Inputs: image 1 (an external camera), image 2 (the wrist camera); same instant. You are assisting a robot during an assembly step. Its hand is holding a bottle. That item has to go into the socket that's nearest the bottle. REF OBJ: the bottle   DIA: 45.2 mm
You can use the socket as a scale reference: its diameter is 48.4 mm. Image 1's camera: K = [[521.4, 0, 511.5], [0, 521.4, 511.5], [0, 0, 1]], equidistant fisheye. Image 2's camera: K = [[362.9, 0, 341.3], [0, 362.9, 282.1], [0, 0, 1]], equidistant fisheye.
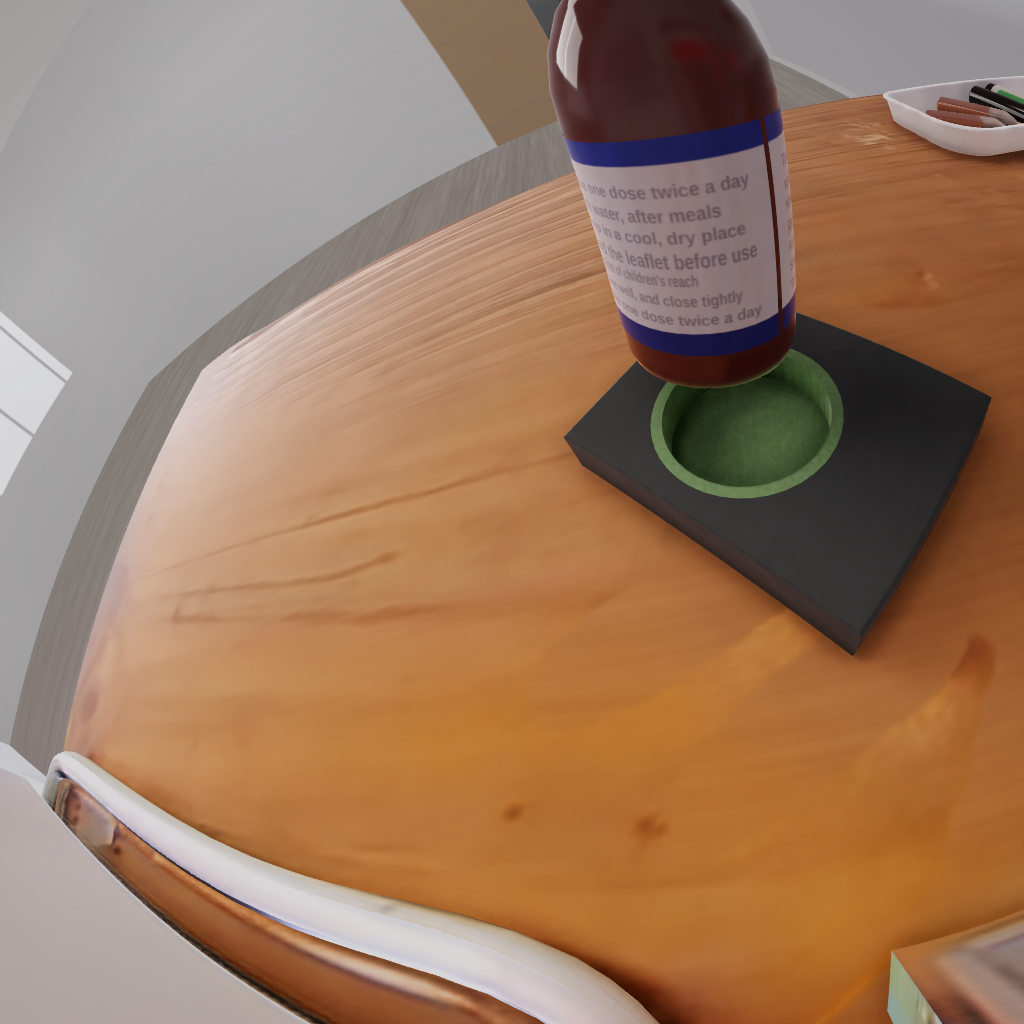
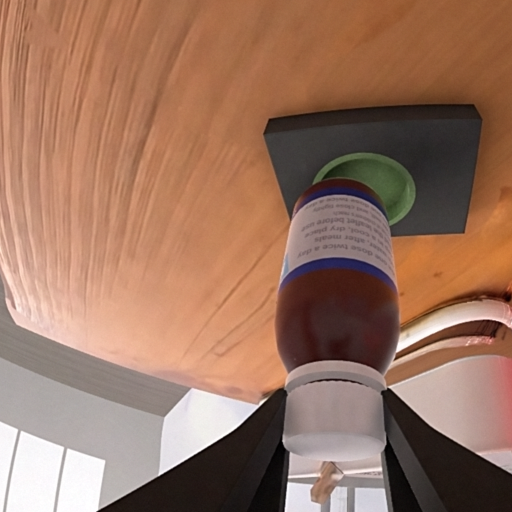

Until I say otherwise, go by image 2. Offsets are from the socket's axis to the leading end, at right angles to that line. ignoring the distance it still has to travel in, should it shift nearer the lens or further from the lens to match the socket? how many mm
further from the lens, 4.0 mm
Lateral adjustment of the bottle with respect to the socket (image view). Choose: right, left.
Right
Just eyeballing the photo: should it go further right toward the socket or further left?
It should go further right.
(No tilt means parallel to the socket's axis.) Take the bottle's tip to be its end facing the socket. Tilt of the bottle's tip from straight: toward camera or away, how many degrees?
Away, 8°
